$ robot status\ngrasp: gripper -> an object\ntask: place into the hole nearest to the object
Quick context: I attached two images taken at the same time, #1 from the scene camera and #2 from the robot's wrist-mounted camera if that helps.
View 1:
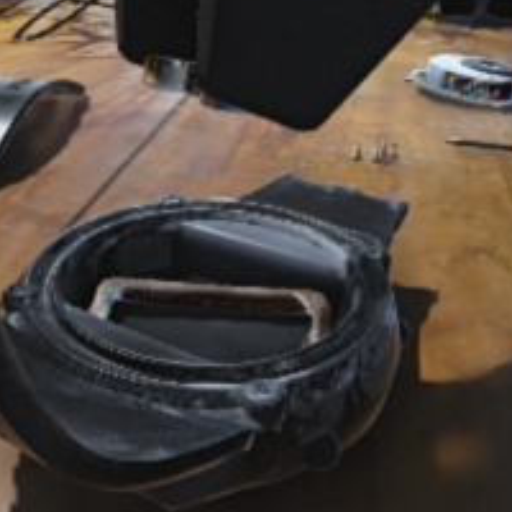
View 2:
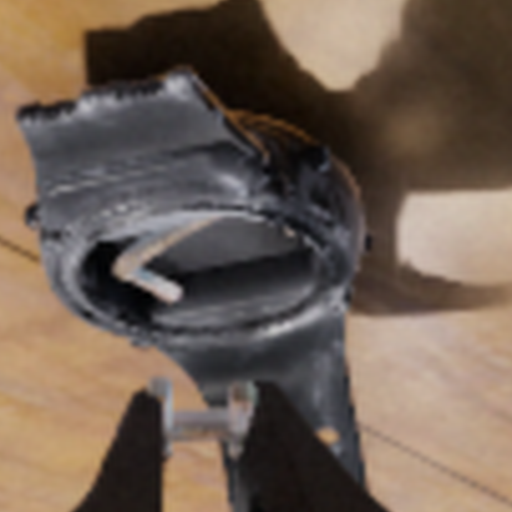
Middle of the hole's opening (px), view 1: (207, 273)
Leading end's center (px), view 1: (223, 103)
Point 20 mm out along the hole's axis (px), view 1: (211, 113)
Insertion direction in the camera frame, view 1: [0.00, 0.91, 0.41]
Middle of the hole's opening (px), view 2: (202, 278)
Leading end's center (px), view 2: (201, 408)
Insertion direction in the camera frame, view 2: [-0.04, -0.77, 0.63]
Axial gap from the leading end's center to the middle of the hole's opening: 20.9 mm
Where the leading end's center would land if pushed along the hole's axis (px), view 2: (200, 272)
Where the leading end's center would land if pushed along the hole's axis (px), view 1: (218, 267)
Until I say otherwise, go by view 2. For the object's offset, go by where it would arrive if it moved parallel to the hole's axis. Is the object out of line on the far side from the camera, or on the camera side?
On the camera side, 1.9 mm.
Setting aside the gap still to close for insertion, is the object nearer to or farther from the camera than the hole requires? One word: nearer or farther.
nearer
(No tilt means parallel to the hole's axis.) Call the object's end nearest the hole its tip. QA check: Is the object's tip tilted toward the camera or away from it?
The tip is tilted 15° away from the camera.
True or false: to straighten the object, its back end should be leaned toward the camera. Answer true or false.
false
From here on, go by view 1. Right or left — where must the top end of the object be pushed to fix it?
It must be pushed to the left.
